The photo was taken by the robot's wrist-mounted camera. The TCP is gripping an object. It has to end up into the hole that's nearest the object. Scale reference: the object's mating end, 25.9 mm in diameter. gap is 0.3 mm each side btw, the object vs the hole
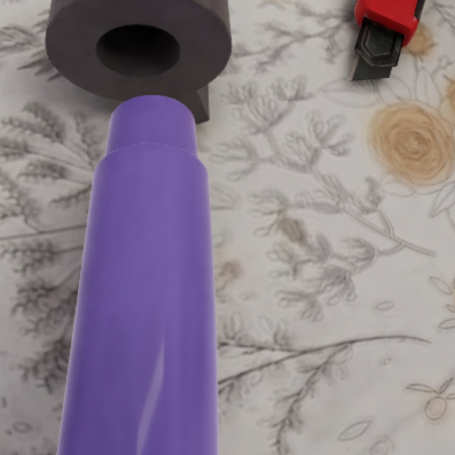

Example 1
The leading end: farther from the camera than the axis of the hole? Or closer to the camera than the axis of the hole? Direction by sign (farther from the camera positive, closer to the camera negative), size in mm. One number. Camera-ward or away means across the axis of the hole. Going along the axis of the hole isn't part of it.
1
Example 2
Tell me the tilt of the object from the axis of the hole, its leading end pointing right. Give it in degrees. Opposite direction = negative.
0
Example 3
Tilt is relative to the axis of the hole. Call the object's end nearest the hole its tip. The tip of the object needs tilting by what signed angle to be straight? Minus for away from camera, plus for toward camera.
+11°
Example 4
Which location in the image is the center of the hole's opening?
(138, 52)
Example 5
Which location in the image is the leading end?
(152, 122)
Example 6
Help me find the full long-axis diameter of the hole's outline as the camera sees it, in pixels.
85 px
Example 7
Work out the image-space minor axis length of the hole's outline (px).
52 px
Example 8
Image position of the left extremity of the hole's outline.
(95, 50)
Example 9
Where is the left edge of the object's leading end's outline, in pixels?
(109, 121)
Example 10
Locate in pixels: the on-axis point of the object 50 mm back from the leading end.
(147, 278)
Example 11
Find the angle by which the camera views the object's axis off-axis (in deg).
48°
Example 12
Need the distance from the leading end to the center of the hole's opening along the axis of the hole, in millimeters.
25 mm
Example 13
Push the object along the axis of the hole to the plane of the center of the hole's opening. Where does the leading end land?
(153, 55)
